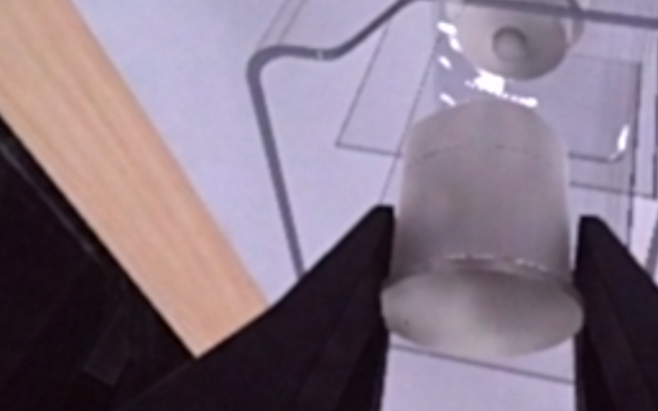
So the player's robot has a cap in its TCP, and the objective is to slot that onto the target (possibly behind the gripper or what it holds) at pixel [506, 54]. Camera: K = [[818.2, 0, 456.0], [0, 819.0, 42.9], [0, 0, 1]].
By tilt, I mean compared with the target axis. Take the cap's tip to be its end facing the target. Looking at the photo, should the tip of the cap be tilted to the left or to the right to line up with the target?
To the right.
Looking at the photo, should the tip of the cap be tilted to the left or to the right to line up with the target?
To the right.
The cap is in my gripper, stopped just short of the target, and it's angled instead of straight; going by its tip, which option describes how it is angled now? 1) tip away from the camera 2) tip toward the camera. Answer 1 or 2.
2
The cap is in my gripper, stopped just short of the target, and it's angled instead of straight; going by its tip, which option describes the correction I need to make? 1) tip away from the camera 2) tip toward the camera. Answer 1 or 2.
1
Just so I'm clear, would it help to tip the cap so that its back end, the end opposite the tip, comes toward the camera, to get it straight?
Yes
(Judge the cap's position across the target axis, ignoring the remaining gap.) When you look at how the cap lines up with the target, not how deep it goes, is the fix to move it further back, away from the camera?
No
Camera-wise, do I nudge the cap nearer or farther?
nearer
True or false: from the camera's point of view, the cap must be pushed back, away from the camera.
False
